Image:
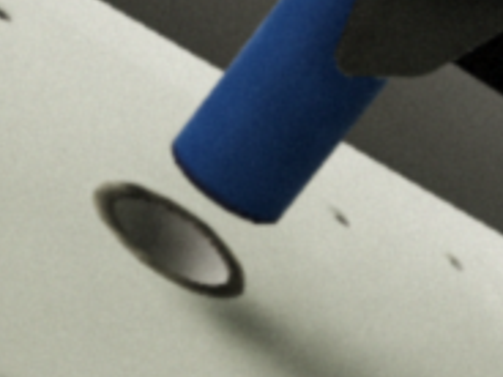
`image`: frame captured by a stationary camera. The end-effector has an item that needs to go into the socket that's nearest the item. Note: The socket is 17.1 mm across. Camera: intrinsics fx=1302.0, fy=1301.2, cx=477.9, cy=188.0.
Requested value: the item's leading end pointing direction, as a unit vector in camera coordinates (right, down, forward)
[-0.62, 0.75, 0.22]

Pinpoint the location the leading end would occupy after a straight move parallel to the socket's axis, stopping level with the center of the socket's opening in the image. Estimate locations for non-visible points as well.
(166, 259)

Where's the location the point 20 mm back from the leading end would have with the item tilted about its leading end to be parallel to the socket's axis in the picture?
(323, 54)

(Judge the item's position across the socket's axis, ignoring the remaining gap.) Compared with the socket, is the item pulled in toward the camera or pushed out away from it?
Pulled in

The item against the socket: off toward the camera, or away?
toward the camera

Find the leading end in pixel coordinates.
(224, 183)

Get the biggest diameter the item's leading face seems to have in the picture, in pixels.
132 px

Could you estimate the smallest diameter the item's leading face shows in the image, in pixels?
44 px

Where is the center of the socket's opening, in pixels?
(173, 238)

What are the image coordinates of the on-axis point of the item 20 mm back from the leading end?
(324, 54)
